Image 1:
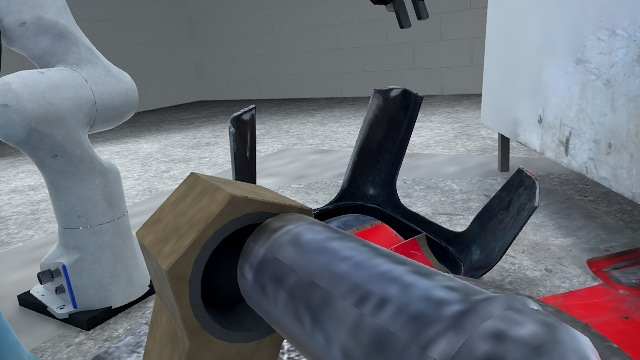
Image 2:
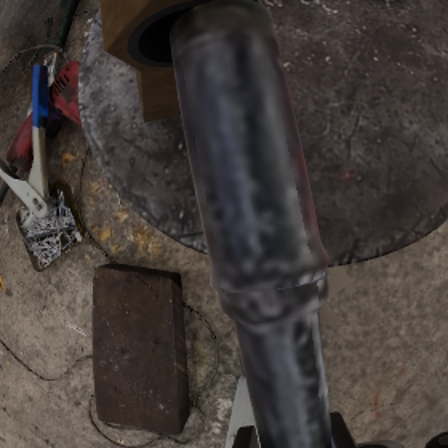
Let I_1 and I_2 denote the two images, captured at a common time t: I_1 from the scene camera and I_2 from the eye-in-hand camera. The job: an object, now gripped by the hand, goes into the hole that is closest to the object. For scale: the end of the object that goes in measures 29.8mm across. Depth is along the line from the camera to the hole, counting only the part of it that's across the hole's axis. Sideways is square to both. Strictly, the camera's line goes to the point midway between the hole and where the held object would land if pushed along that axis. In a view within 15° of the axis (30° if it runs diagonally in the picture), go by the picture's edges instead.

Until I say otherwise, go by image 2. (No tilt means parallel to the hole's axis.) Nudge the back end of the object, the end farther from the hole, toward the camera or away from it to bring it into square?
Away from it
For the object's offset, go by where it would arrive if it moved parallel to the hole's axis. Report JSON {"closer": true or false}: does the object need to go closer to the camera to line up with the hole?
{"closer": false}
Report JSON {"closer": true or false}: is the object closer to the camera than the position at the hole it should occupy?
{"closer": true}
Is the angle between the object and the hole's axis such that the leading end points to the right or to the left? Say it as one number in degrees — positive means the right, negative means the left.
1.0
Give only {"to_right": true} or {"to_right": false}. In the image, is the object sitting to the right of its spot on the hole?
{"to_right": true}
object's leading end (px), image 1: [286, 265]
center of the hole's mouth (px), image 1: [255, 278]
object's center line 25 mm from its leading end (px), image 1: [334, 295]
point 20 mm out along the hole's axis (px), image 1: [289, 307]
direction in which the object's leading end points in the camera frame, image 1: [-0.51, -0.14, 0.85]
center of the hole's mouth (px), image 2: [190, 37]
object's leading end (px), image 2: [221, 29]
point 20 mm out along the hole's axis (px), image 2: [201, 93]
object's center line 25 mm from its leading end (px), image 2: [236, 101]
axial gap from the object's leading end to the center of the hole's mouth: 1.2 mm
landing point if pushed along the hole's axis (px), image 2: [220, 26]
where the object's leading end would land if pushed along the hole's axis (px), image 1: [284, 263]
